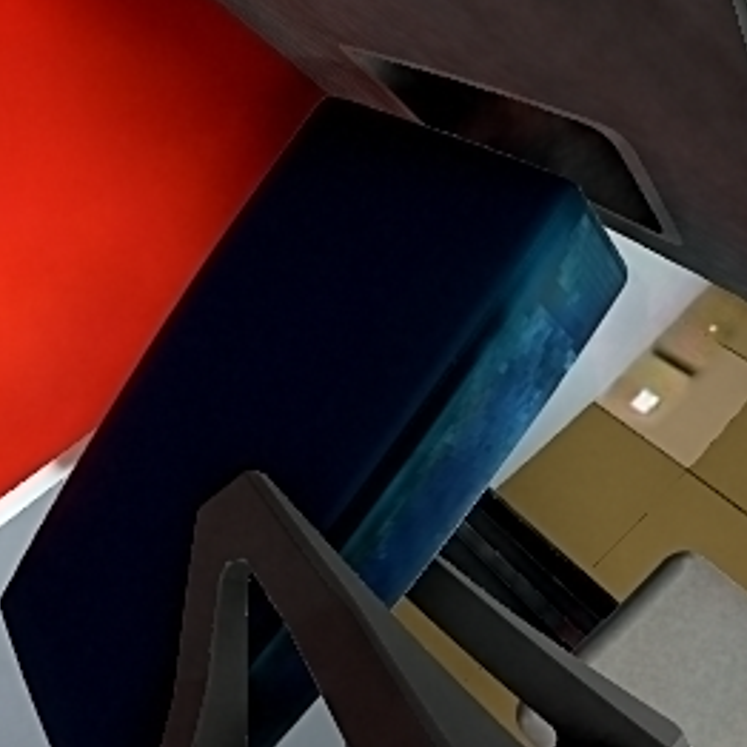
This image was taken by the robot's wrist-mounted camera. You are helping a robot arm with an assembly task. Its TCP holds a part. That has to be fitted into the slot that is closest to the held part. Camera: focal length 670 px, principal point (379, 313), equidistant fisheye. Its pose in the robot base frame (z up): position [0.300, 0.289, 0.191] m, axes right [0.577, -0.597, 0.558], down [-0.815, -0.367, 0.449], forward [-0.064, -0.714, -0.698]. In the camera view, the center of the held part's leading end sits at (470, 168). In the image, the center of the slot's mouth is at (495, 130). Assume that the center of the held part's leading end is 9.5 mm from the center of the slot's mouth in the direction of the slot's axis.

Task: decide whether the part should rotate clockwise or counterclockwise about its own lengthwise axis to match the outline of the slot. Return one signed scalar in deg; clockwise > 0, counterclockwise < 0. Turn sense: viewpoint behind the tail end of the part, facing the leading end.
-1.4
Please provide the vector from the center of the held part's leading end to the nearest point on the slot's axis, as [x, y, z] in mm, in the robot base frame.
[0.0, 0.3, 0.0]
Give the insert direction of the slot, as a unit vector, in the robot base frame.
[1.00, 0.00, 0.00]
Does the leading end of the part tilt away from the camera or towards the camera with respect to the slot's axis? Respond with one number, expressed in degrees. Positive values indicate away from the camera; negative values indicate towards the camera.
3.2
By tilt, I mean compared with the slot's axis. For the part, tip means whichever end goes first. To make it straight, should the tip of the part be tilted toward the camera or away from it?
The tip should be tilted 3.2° toward the camera.
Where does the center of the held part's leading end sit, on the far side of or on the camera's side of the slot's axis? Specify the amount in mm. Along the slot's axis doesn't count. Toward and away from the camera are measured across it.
Unclear from this view: somewhere between 3.0 mm to the camera's side and 7.0 mm to the far side. I'd look again from closer, or from another side.
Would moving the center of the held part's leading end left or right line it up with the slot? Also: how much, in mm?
0.2 mm left
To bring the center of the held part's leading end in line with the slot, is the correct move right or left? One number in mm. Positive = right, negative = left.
-0.2
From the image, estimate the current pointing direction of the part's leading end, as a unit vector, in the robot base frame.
[1.00, -0.04, -0.04]
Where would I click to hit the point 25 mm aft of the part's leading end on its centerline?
(399, 269)
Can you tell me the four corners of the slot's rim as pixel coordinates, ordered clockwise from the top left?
(346, 48), (606, 131), (668, 238), (431, 131)
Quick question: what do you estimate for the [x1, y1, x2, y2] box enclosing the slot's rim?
[346, 48, 668, 238]
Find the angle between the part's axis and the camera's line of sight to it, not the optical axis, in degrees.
75.8
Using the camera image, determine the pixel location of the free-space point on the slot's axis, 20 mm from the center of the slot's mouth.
(439, 209)
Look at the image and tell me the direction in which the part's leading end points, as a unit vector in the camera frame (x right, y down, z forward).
[0.57, -0.82, -0.01]
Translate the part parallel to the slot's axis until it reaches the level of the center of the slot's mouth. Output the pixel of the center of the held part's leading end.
(496, 131)
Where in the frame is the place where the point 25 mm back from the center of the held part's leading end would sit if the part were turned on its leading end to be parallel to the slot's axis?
(398, 269)
